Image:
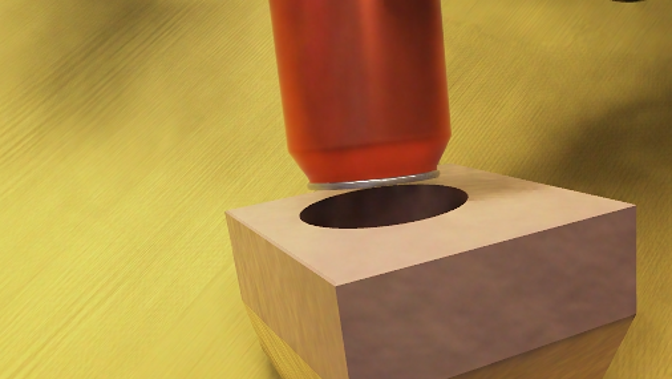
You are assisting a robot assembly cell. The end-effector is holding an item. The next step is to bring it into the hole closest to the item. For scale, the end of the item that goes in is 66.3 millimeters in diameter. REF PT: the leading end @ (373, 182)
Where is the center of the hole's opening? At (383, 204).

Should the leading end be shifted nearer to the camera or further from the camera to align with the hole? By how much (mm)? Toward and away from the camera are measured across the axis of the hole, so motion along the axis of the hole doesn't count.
Unclear from this view: somewhere between 6.0 mm nearer and 5.0 mm further. I'd look again from closer, or from another side.

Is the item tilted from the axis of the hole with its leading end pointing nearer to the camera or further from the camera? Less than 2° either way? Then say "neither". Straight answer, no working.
Nearer

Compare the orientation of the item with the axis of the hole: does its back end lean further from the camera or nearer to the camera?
Further

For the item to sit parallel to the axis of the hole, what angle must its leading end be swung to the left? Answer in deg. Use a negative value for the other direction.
-1
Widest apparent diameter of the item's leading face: 133 px
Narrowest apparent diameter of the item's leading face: 8 px
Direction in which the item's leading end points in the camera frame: [0.10, 0.97, 0.20]
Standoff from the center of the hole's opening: 9.8 mm
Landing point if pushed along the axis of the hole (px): (376, 206)
